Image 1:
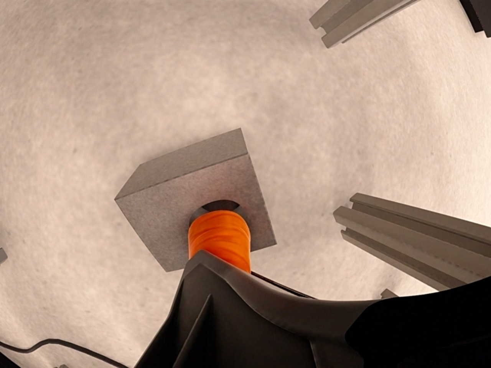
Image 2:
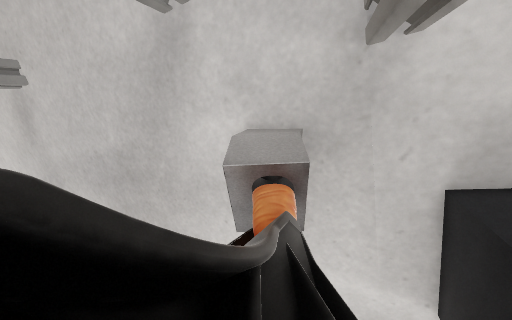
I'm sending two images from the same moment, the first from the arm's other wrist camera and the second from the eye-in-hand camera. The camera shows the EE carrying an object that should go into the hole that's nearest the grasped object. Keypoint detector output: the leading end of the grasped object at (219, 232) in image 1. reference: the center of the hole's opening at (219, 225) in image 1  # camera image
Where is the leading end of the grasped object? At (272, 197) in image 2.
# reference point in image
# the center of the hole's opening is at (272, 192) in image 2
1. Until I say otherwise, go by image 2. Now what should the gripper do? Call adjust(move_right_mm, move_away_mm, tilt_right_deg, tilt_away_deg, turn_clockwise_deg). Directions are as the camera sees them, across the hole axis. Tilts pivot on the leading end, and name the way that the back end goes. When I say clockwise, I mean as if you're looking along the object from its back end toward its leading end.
adjust(-0.3, -0.1, -1, -2, 0)
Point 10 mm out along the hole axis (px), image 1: (219, 237)
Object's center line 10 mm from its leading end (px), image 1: (218, 246)
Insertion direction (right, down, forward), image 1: [-0.09, -0.47, 0.88]
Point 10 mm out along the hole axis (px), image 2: (272, 201)
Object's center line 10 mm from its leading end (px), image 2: (273, 208)
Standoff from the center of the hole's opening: 5.8 mm
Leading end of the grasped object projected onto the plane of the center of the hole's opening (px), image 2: (272, 192)
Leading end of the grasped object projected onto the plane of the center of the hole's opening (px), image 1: (219, 225)
